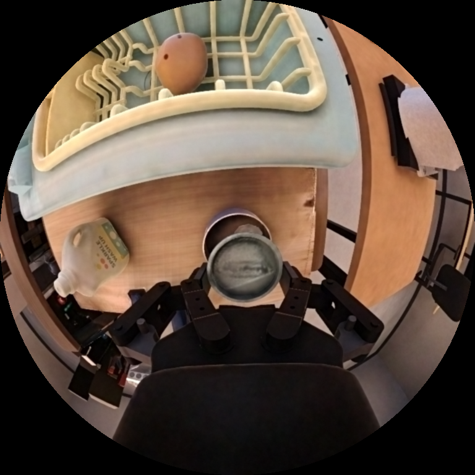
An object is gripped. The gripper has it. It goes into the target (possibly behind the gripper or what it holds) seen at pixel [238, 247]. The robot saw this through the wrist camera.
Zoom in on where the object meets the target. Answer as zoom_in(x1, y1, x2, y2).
zoom_in(160, 180, 320, 340)
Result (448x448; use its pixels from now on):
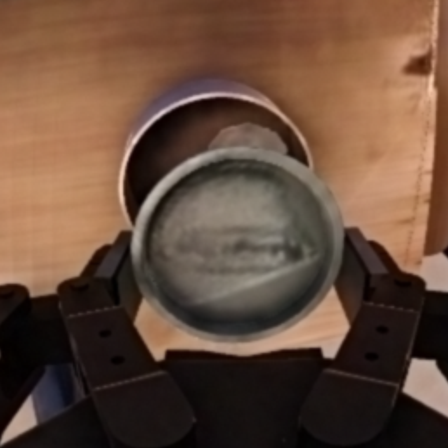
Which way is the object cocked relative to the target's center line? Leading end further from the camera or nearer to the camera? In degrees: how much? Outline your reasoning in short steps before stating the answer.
Leading end at (237, 243)
10 mm back along its center line: (241, 256)
If it were straight, that would be at (242, 260)
The difference has a component of 3.9 px nearer to the camera
At about 2.77 px/mm, that's 3.9 / 2.77 = 1.4 mm
Its back end leans asin(1.4 / 10) = 8° that way, so its leading end points further from the camera
=> 8 deg further
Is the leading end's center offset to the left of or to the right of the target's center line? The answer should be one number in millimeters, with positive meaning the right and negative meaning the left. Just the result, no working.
0.8
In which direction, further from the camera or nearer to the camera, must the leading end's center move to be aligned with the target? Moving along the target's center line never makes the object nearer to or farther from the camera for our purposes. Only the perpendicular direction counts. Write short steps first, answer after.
Leading end at (237, 243), target at (218, 190)
Gap along the axis ≈ 6.3 mm
Pushed straight in, it lands at (234, 234)
Its miss has a component of 46.9 px further from the camera
Scale that way ≈ 2.75 px/mm
Offset = 46.9 / 2.75 = 17.1 mm
=> nearer
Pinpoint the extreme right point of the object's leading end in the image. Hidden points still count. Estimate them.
(322, 217)
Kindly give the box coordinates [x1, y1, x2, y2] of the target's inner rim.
[124, 98, 310, 268]
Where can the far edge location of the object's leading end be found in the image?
(258, 315)
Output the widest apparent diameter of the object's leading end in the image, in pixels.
176
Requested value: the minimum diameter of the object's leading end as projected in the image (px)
161
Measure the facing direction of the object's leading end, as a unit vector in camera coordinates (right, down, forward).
[-0.08, -0.22, 0.97]
